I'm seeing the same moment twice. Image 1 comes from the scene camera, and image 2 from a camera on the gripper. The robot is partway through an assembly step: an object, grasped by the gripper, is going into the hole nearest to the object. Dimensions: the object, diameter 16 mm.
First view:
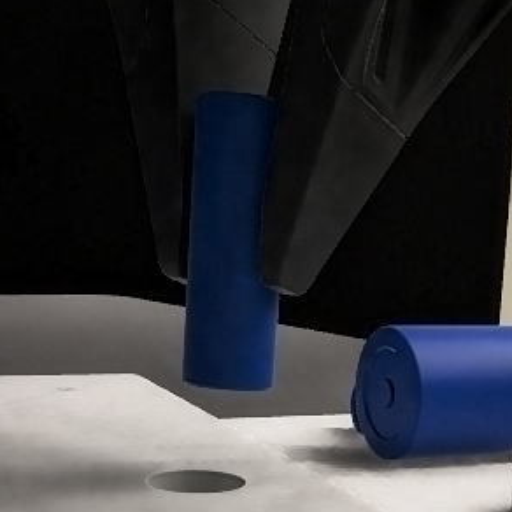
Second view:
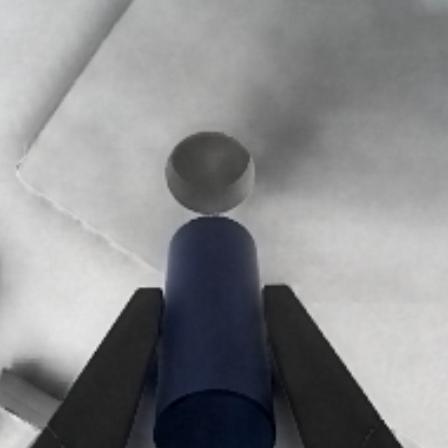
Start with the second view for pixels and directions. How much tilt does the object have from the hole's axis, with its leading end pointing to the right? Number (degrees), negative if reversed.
0
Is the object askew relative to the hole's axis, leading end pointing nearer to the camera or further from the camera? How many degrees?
4° nearer
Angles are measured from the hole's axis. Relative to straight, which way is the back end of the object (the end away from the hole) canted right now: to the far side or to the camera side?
Far side
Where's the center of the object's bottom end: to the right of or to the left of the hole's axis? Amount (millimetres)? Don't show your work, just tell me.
0.4 mm right
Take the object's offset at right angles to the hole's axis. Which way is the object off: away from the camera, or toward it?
away
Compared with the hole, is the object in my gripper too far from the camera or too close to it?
It's too far from the camera.
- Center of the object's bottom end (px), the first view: (227, 385)
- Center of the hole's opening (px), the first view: (196, 480)
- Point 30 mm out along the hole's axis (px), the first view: (199, 306)
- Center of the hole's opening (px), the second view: (210, 173)
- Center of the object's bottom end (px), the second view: (212, 254)
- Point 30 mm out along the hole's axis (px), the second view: (210, 237)
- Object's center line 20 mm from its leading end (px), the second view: (213, 315)
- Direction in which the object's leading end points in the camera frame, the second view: [0.03, -0.53, 0.85]
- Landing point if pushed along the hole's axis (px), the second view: (212, 220)
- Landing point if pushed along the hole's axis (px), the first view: (225, 470)
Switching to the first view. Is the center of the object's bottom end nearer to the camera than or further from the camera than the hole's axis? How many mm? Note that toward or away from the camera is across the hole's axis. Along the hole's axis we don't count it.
8.4 mm further
